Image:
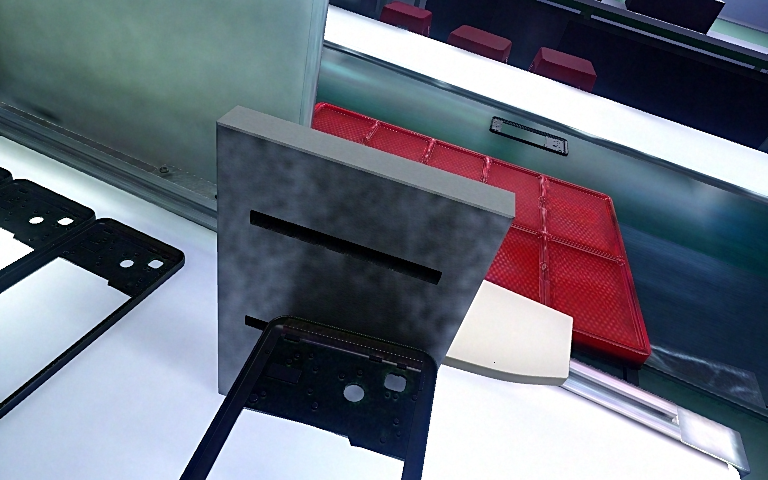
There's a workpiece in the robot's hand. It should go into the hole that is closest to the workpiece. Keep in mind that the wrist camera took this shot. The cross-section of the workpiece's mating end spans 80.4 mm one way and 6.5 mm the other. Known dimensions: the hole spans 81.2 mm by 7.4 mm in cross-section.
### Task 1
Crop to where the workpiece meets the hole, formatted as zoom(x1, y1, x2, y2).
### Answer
zoom(150, 40, 590, 480)
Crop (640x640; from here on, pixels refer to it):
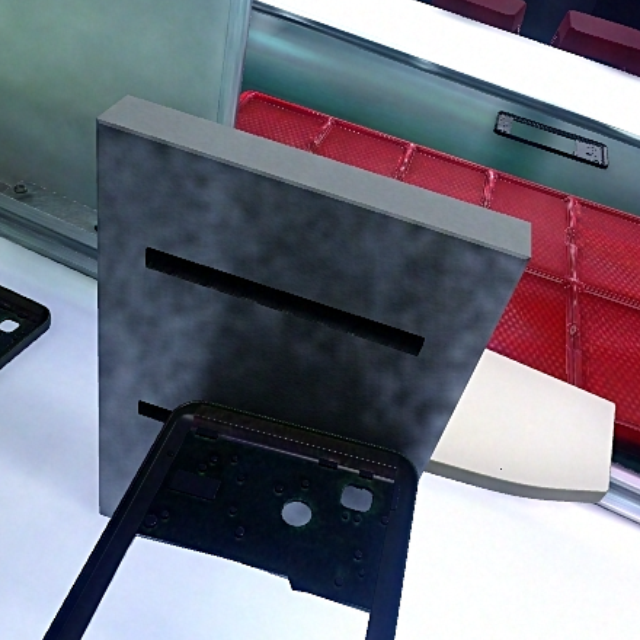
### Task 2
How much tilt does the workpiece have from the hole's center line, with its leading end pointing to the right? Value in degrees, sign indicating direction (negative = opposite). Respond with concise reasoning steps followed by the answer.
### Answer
Leading end at (298, 430)
50 mm back along its center line: (249, 571)
If it were straight, that would be at (247, 571)
The difference has a component of 2.4 px to the right
At about 3.78 px/mm, that's 2.4 / 3.78 = 0.6 mm
Its tail end leans asin(0.6 / 50) = 1° that way, so its leading end points to the left
Final answer: -1
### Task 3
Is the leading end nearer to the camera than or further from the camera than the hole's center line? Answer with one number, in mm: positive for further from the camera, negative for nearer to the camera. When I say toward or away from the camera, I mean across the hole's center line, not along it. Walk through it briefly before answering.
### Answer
Leading end at (298, 430), hole at (250, 444)
Gap along the axis ≈ 0.4 mm
Pushed straight in, it lands at (299, 429)
Its miss has a component of 32.1 px nearer to the camera
Scale that way ≈ 1.92 px/mm
Offset = 32.1 / 1.92 = 16.7 mm
Final answer: -16.7
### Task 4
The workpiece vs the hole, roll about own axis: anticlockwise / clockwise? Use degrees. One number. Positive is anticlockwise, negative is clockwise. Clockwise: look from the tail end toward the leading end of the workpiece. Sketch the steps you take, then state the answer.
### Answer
Across its leading end, its midline runs from (194, 403) to (405, 458)
Matched to the hole, that would run from (195, 396) to (403, 464)
So it's rolled about 5° anticlockwise
Final answer: 5
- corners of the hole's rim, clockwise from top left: (138, 399), (367, 477), (362, 489), (137, 413)
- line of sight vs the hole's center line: 53°
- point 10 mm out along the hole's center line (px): (240, 468)
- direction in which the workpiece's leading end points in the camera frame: [0.21, -0.58, 0.78]
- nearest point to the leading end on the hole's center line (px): (250, 445)
